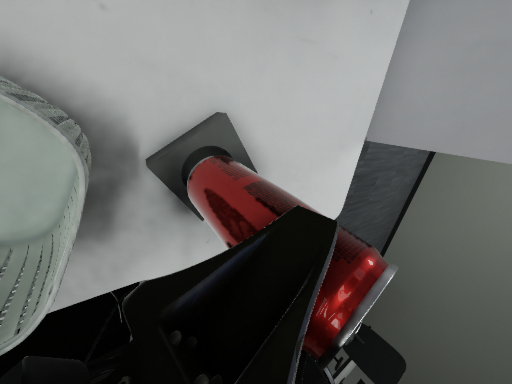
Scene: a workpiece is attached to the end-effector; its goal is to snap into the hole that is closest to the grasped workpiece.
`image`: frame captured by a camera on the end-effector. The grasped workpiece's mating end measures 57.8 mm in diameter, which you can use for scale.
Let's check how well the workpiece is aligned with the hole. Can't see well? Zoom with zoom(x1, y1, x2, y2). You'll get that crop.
zoom(190, 40, 460, 310)
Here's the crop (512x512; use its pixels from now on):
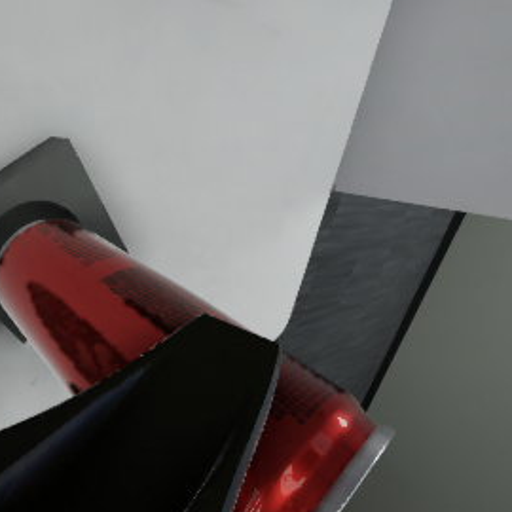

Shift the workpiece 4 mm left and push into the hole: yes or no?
No. That move goes the wrong way. Tilt the workpiece's tail end 6° left and 6° up in the image, pivoting on its leading end. Shift the workpiece 4 mm right. Then push it straight in.
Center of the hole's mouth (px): (39, 253)
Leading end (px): (44, 267)
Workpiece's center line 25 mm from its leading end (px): (68, 288)
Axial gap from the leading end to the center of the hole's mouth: 21 mm
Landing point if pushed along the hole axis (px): (32, 254)
